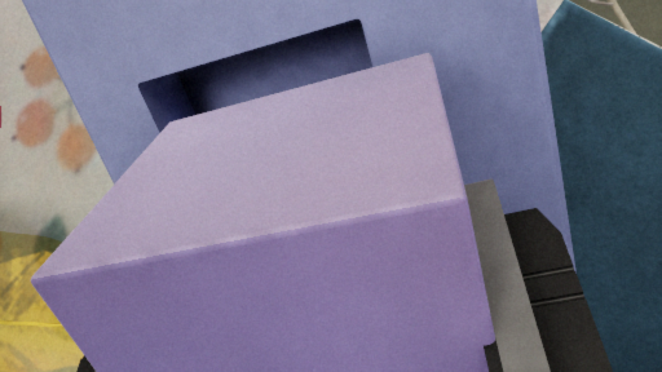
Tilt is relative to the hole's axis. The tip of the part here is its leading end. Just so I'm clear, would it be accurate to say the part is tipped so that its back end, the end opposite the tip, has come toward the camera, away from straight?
No
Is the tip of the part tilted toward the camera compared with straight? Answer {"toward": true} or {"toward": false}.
{"toward": true}
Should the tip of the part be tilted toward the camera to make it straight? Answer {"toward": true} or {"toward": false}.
{"toward": false}
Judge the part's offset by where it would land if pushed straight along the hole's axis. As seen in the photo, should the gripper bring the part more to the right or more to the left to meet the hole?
It should bring it more to the left.
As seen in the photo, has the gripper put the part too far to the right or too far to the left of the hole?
It has put it too far to the right.
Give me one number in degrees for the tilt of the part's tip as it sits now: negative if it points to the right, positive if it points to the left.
+2°
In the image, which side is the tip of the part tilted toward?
Left
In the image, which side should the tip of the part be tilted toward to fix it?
Right
